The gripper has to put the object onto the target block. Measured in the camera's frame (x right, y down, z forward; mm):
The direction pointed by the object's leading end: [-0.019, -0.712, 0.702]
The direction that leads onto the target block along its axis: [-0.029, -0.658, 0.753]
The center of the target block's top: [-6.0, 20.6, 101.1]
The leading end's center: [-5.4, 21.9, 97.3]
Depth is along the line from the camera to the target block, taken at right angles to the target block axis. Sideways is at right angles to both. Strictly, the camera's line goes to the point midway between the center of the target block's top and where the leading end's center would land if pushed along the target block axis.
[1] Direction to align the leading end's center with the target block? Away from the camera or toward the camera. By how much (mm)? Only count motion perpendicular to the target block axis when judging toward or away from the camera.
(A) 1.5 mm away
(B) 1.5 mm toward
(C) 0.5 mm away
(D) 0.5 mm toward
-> A
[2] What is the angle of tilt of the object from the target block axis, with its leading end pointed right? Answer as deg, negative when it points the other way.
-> 0
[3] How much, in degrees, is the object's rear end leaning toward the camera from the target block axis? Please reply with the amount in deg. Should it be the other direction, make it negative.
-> -4
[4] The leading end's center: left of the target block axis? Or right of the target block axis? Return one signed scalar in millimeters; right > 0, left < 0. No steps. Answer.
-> 0.4
